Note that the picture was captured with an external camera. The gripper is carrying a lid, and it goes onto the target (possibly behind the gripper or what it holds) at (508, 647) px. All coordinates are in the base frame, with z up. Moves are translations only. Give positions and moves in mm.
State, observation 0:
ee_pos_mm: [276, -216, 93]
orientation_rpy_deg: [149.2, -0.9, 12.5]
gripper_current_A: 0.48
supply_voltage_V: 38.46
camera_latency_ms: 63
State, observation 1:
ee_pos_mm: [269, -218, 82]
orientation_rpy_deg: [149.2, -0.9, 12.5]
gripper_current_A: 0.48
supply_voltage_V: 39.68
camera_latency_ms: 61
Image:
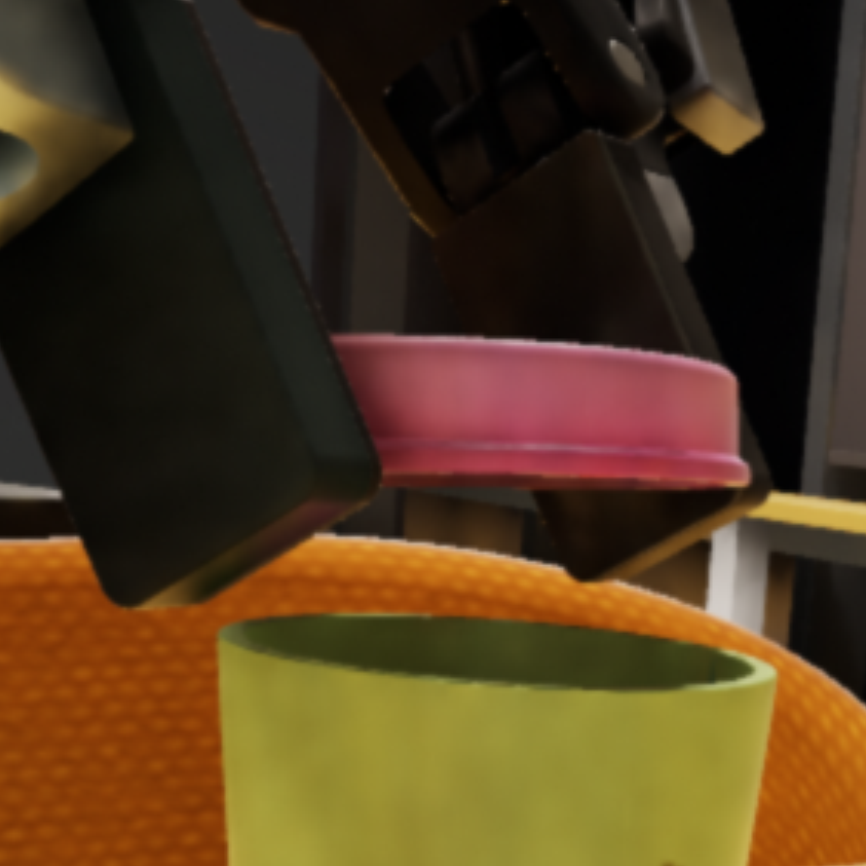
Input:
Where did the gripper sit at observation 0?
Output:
[276, -216, 93]

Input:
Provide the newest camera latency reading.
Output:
61 ms
